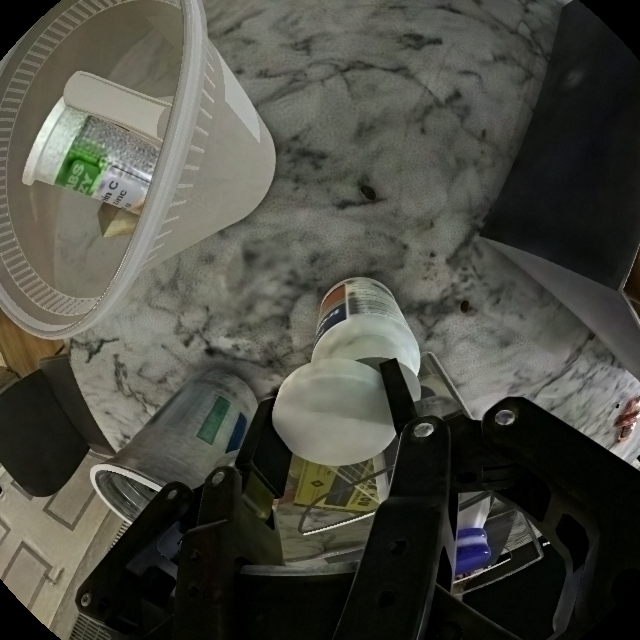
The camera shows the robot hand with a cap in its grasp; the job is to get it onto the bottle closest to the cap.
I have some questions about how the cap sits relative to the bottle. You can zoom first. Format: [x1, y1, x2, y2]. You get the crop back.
[220, 210, 520, 510]
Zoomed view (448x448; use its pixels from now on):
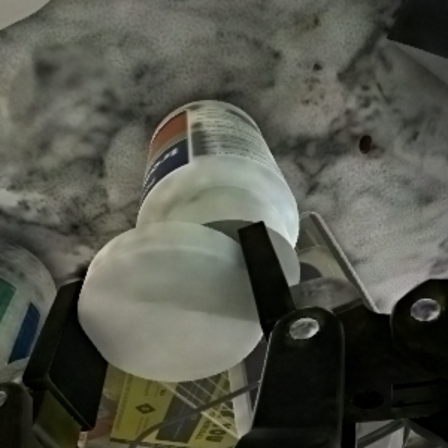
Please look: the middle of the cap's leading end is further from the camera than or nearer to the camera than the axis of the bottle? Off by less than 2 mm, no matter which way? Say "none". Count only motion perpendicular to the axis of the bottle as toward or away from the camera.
none
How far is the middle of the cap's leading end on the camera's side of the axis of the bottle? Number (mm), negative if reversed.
-0.4
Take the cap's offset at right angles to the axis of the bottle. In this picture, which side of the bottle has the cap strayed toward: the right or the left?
It has strayed toward the left.
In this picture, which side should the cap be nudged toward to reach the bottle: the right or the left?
It should be nudged toward the right.
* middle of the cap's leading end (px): (173, 296)
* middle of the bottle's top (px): (226, 284)
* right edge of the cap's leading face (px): (261, 290)
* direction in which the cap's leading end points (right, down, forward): [0.07, -0.38, 0.92]
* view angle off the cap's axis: 40°
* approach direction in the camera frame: [0.06, -0.40, 0.92]
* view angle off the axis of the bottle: 40°
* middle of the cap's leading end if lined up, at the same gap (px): (227, 292)
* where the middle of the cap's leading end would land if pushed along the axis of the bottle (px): (173, 289)
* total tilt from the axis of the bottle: 1°
